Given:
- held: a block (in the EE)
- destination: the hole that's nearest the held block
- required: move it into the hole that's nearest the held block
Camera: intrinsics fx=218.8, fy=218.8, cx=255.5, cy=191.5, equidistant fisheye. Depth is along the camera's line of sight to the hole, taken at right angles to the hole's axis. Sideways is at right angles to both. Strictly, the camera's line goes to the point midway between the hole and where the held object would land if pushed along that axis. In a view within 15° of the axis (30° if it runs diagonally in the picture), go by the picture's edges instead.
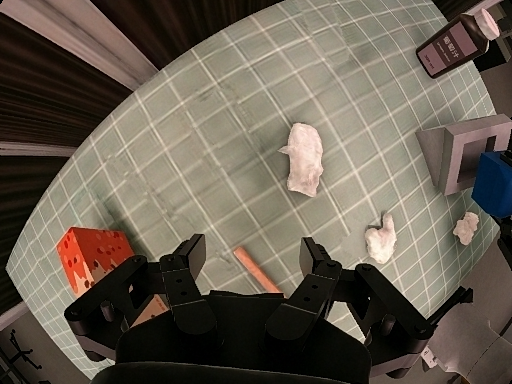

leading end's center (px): (490, 173)
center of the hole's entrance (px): (477, 159)
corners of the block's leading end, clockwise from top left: (480, 152), (507, 149), (497, 191), (470, 197)
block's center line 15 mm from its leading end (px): (497, 179)
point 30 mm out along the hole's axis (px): (488, 173)
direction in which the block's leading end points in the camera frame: [0.13, -0.51, 0.85]
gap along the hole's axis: 30.8 mm
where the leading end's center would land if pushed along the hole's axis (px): (478, 159)
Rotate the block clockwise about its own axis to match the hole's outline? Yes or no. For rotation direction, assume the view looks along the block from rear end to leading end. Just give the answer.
no
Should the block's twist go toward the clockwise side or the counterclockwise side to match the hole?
counterclockwise
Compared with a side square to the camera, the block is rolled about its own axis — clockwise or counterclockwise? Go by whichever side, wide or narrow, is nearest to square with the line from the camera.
counterclockwise
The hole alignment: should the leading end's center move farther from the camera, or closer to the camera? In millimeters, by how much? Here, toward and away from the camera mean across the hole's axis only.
Hard to tell from this view: somewhere between 6.0 mm closer and 6.0 mm farther. A closer look or another angle would help.
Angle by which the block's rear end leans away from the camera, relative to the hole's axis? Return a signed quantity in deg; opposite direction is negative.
-5.4
